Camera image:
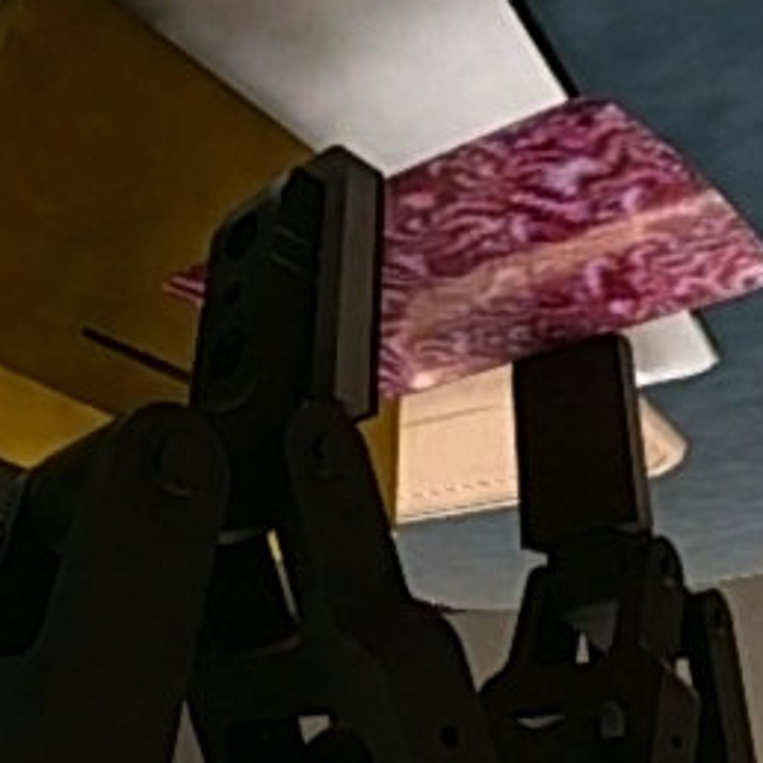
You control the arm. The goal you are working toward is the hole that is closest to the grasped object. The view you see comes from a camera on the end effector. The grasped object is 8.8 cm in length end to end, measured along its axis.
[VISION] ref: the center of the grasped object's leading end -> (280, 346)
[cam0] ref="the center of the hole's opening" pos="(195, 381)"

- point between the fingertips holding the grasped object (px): (458, 287)
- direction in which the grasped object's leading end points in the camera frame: [-0.77, 0.24, 0.59]
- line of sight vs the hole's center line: 43°
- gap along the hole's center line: 28.8 mm
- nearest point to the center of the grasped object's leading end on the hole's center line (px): (289, 342)
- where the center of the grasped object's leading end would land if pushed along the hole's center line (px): (185, 384)
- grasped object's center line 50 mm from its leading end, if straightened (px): (502, 257)

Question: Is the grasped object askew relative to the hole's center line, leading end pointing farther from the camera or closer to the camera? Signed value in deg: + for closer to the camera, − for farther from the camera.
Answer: -6

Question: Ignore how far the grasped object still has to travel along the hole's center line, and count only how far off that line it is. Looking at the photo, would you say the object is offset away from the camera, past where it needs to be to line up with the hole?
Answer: No

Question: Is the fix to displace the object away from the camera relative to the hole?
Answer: Yes
